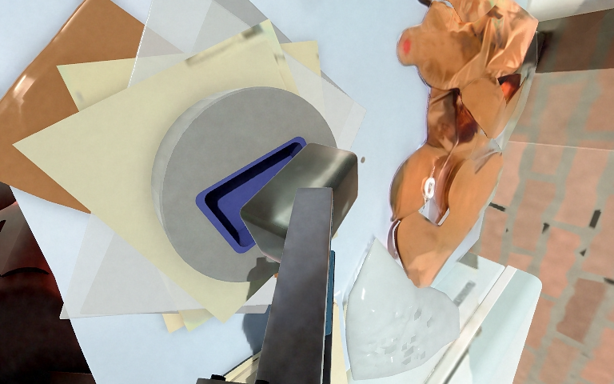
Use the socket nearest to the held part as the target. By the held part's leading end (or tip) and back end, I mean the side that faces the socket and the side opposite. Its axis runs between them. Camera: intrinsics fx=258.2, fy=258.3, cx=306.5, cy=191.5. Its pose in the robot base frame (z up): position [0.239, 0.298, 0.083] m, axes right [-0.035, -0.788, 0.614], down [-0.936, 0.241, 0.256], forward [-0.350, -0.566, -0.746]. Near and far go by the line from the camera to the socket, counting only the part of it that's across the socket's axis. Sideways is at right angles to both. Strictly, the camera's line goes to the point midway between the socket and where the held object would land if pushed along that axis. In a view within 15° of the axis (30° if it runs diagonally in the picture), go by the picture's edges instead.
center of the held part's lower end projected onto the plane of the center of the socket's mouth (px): [272, 187]
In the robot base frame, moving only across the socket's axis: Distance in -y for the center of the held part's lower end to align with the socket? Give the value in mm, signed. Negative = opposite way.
-2.0
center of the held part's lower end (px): [284, 193]
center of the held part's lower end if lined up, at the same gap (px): [281, 197]
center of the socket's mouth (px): [270, 192]
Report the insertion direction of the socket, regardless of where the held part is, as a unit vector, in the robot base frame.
[0.00, 0.00, -1.00]
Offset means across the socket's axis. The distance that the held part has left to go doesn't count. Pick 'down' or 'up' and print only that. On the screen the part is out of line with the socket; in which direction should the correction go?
down
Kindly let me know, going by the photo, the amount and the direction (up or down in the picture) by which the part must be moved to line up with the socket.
Down, 3.7 mm
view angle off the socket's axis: 34 deg
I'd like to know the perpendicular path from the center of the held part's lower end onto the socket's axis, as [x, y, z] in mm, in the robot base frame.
[-3.1, 2.0, 0.0]
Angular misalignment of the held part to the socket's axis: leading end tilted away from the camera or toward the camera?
toward
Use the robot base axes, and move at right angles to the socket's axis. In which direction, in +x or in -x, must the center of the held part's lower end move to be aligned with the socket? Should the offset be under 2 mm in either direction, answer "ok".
-x
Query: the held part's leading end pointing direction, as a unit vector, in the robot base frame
[0.16, 0.35, -0.92]
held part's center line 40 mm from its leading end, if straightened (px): [321, 210]
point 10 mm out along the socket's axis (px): [277, 195]
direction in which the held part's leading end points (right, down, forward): [-0.85, -0.30, 0.44]
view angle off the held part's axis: 59 deg
